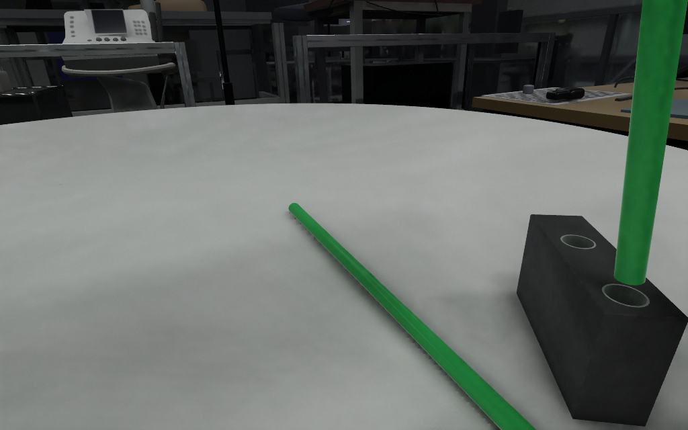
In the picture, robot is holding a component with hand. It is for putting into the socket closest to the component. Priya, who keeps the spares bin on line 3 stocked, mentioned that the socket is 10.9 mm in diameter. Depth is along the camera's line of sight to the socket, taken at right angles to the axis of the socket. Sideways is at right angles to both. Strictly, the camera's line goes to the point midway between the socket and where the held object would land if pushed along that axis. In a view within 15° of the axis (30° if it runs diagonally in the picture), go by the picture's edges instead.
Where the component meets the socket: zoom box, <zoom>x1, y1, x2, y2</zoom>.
<zoom>538, 190, 688, 340</zoom>
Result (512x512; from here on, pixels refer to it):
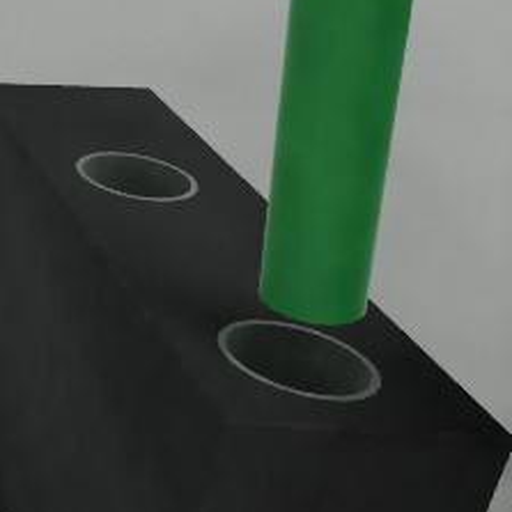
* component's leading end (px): (311, 300)
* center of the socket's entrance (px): (297, 358)
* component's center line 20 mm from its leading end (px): (339, 89)
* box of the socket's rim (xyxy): [225, 323, 372, 396]
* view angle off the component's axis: 60.3 degrees
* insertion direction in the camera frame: [0.03, 0.92, 0.40]
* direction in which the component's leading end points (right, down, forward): [0.15, 0.92, 0.36]
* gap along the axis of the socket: 6.0 mm
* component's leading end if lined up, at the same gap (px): (316, 300)
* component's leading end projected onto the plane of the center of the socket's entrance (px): (293, 357)
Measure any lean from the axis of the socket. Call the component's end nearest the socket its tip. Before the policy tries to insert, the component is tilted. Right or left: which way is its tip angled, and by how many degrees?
Right, 6.8 degrees
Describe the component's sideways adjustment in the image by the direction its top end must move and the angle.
Right, 6.8°
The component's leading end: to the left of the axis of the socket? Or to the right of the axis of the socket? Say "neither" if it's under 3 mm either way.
neither
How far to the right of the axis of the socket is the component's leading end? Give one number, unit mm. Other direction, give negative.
-0.3
